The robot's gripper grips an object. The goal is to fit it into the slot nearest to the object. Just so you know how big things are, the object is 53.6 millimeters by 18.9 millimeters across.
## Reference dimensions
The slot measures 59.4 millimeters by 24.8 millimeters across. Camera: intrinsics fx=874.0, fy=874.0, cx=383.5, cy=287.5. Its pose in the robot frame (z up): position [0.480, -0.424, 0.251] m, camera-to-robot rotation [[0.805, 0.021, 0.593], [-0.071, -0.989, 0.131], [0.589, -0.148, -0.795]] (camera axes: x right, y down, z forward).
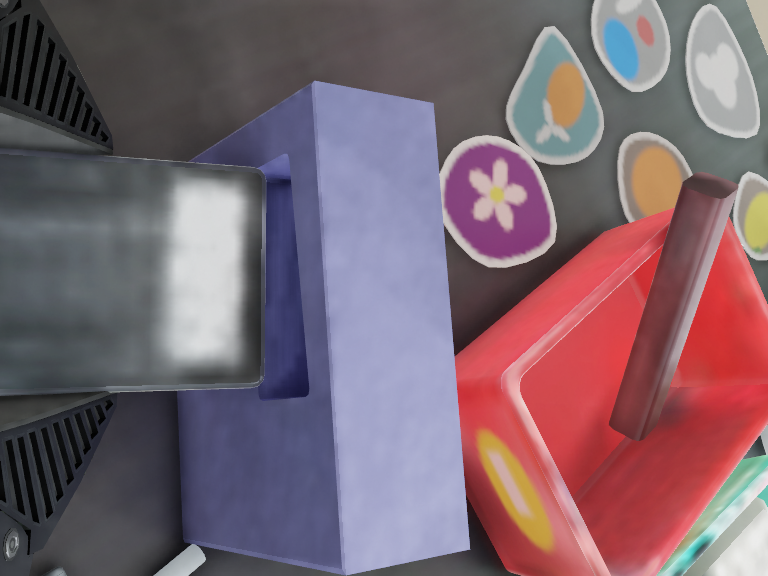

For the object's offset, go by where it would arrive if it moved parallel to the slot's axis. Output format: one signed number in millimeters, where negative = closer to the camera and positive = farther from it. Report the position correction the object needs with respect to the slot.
-6
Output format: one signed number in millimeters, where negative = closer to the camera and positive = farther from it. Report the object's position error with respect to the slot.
6
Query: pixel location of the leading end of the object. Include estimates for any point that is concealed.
(257, 277)
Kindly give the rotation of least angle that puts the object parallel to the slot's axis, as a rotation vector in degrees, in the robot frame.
[0, 12, 2]
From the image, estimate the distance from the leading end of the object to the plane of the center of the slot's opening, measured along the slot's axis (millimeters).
2 mm
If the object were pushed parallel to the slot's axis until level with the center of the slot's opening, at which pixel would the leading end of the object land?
(264, 277)
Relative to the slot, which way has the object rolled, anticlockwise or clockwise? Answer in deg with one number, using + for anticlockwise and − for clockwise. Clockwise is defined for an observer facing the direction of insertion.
-9.6
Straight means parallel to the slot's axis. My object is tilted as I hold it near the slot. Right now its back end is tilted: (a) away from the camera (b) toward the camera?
a
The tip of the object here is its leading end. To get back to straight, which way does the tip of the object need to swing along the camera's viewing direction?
Away from the camera
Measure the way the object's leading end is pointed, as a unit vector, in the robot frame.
[0.98, -0.03, 0.21]
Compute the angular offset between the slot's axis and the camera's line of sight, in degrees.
60.7 deg
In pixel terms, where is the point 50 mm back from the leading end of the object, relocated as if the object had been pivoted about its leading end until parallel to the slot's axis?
(52, 270)
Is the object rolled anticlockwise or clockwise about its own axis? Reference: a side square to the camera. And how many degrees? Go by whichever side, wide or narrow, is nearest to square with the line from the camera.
Anticlockwise, 0.1 deg
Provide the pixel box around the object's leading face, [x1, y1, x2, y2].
[245, 170, 268, 385]
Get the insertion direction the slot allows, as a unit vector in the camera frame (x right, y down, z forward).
[0.81, 0.02, 0.59]
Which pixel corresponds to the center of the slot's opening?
(276, 278)
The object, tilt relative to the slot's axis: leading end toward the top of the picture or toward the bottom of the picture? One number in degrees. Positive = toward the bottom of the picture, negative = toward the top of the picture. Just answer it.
-0.4
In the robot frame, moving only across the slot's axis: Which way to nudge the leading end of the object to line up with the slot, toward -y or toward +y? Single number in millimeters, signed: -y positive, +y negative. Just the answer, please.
1
